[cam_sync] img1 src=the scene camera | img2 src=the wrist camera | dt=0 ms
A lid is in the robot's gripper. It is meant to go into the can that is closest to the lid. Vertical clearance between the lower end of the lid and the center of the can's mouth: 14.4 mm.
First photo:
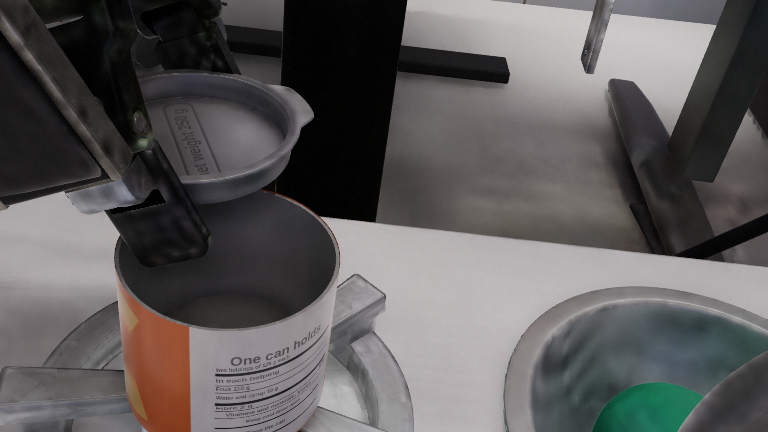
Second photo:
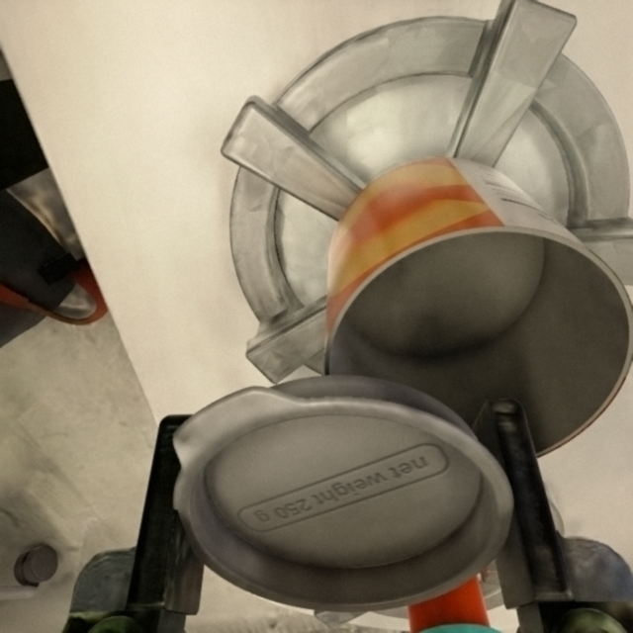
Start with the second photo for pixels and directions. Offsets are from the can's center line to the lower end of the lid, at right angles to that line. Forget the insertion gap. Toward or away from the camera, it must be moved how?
Toward the camera
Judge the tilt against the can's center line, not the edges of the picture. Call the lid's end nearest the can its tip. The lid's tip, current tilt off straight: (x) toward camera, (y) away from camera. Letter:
x
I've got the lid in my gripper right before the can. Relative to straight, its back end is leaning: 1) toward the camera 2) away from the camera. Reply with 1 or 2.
2
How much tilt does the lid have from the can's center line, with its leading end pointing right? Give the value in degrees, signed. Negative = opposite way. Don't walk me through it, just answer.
1
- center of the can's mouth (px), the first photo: x=230, y=251
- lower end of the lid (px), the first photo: x=192, y=146
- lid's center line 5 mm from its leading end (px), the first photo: x=192, y=132
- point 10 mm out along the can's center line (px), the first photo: x=230, y=225
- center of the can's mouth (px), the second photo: x=474, y=368
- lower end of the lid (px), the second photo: x=340, y=485
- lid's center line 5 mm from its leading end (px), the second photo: x=340, y=505
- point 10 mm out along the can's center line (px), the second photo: x=486, y=399
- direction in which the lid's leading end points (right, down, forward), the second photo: [0.04, -0.54, 0.84]
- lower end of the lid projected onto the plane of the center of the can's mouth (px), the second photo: x=340, y=436
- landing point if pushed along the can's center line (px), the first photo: x=193, y=184
